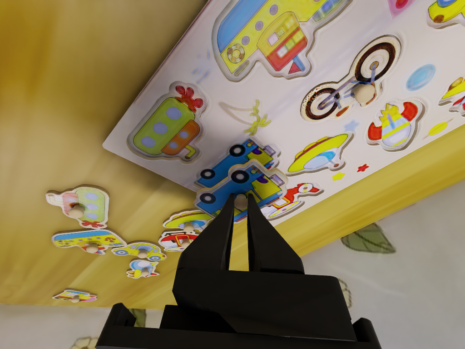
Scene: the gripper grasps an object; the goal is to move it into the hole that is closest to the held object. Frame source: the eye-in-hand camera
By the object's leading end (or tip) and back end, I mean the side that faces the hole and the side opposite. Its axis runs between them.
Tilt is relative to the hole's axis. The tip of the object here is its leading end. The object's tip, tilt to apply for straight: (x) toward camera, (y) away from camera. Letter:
x

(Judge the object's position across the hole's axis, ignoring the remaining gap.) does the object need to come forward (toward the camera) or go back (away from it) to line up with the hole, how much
forward, 2.7 mm

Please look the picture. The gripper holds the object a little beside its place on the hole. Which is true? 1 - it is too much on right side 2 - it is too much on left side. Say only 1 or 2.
2

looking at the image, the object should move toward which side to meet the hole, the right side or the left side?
the right side

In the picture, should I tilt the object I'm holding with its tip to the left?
Yes

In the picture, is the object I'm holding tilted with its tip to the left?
No
